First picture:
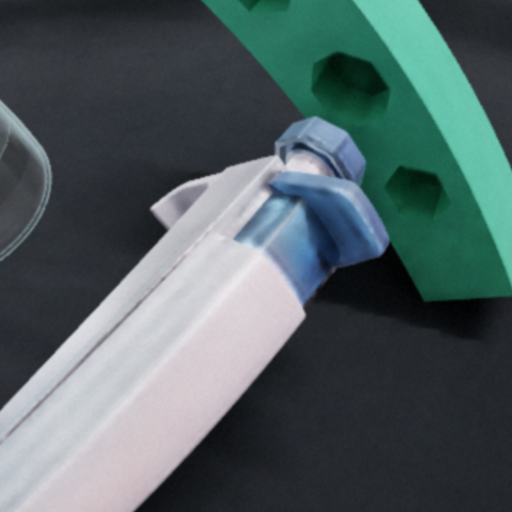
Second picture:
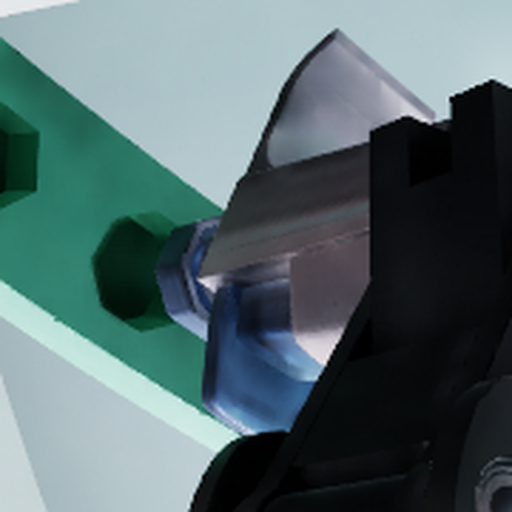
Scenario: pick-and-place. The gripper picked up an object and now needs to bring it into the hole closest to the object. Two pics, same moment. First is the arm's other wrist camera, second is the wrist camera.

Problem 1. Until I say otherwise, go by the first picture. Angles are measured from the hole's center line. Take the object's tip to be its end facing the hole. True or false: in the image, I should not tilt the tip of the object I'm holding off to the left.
False
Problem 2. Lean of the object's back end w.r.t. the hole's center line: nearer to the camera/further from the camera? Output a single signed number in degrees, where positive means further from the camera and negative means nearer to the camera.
9
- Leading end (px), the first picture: [328, 152]
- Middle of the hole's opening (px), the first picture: [349, 90]
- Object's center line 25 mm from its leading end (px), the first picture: [262, 234]
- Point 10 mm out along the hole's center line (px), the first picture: [338, 113]
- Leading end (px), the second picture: [204, 279]
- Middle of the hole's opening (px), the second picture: [147, 271]
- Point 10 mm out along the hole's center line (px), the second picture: [175, 274]
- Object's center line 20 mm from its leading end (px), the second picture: [289, 264]
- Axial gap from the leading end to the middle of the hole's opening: 23.5 mm
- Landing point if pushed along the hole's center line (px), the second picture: [137, 273]
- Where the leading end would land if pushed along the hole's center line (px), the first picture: [356, 93]
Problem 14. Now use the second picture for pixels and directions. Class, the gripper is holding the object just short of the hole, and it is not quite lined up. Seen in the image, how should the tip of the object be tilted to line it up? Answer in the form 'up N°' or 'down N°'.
up 9°
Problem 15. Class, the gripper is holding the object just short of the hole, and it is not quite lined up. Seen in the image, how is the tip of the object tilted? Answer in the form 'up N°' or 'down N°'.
down 9°
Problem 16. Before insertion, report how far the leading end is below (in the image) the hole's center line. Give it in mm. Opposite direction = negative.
0.4
